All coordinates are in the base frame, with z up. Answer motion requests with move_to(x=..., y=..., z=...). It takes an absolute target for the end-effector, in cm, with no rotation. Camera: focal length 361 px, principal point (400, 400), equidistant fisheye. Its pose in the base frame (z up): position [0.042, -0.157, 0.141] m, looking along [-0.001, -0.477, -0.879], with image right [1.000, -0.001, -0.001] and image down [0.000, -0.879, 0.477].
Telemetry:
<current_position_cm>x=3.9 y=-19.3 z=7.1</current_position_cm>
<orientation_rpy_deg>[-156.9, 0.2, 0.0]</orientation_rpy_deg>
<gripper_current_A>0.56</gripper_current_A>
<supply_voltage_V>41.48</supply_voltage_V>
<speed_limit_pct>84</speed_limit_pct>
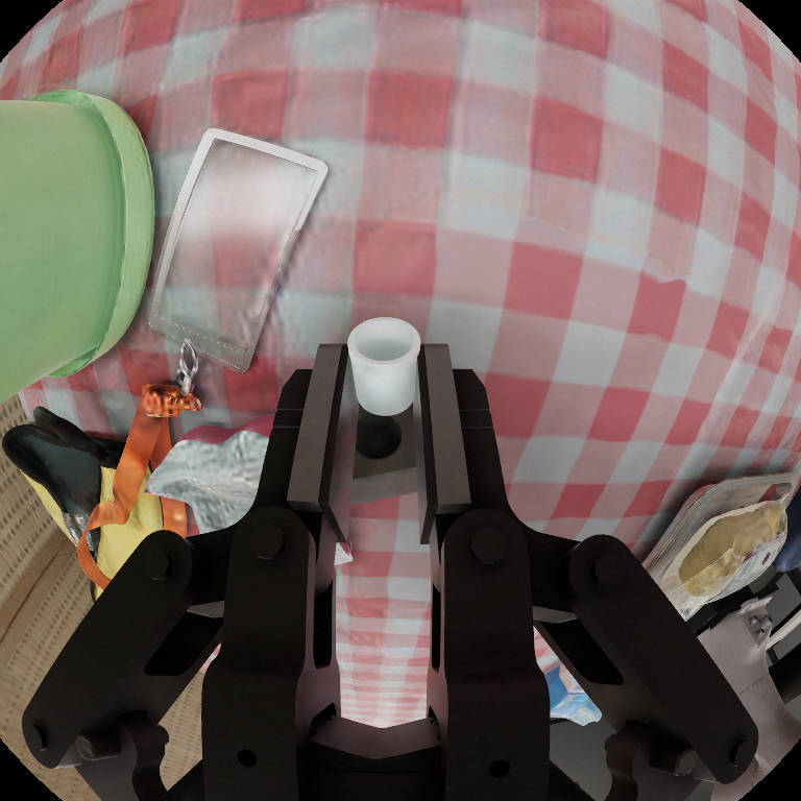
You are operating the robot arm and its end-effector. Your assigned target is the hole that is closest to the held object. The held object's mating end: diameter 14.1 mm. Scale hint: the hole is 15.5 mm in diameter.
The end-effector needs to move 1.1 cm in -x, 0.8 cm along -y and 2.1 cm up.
move_to(x=2.8, y=-20.1, z=9.2)
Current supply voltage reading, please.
41.48 V
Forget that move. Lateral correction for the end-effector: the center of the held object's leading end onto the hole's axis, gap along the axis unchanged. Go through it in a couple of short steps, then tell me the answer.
Now at x=3.9 y=-19.3 z=7.1
Move by x=-0.4 y=0.1 z=-0.2
x: 3.9 - 0.4 = 3.5
y: -19.3 + 0.1 = -19.2
z: 7.1 - 0.2 = 6.9
Answer: move_to(x=3.5, y=-19.2, z=6.9)
